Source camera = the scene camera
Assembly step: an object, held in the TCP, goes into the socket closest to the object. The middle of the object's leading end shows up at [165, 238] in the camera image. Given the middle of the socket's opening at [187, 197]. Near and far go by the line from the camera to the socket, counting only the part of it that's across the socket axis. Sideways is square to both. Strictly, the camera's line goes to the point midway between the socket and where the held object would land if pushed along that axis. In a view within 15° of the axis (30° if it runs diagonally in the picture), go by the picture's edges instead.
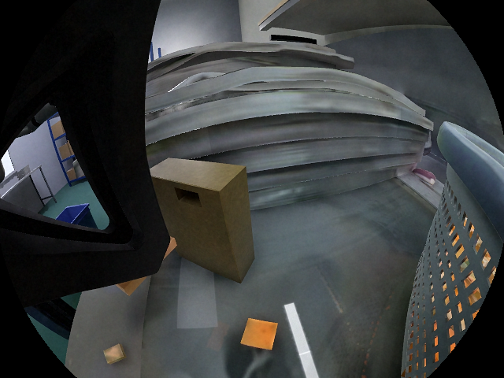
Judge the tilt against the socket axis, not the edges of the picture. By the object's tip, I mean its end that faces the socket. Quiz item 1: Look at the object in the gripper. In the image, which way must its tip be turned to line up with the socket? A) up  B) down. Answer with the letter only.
A
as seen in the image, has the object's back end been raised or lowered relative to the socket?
it's been raised.
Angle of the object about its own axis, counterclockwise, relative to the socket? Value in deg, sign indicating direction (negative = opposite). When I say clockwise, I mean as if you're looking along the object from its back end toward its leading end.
-0.2
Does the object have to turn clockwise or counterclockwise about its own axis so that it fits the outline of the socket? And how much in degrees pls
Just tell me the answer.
counterclockwise, 0.2°
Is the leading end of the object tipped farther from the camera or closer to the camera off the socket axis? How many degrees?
farther, 10.6°
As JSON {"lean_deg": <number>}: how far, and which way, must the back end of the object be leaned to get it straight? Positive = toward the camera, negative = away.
{"lean_deg": -10.6}
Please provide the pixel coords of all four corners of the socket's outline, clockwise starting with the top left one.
[174, 187], [198, 193], [202, 207], [178, 200]
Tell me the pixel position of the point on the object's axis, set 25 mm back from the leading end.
[123, 278]
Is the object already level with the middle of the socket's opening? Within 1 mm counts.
no
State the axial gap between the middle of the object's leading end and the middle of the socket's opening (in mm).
20.3 mm
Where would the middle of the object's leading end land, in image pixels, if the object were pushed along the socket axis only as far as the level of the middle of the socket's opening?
[194, 209]
